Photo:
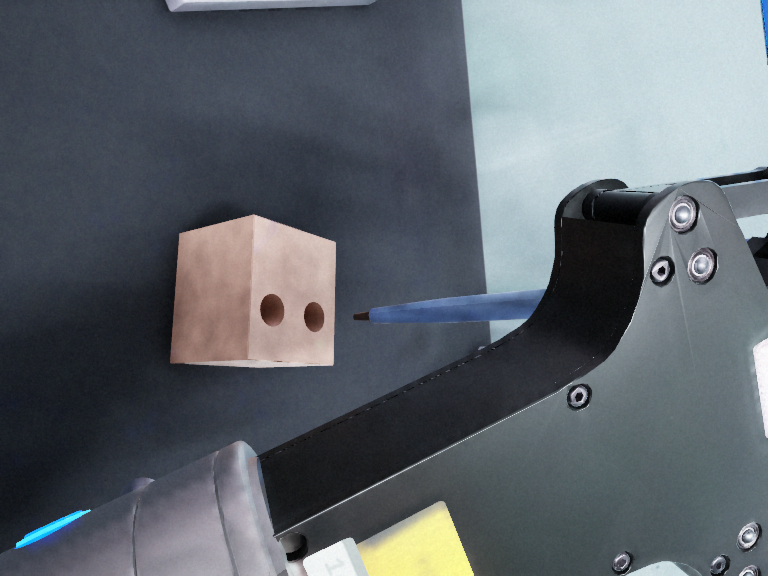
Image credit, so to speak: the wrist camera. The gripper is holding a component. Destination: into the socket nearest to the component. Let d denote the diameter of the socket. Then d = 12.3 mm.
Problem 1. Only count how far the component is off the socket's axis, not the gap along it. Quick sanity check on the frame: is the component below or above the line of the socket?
Below
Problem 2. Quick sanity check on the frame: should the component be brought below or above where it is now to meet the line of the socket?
Above
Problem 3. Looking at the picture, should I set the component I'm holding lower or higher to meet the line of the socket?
higher
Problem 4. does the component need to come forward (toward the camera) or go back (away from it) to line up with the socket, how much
forward, 2 mm
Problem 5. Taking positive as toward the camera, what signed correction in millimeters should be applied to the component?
+2 mm
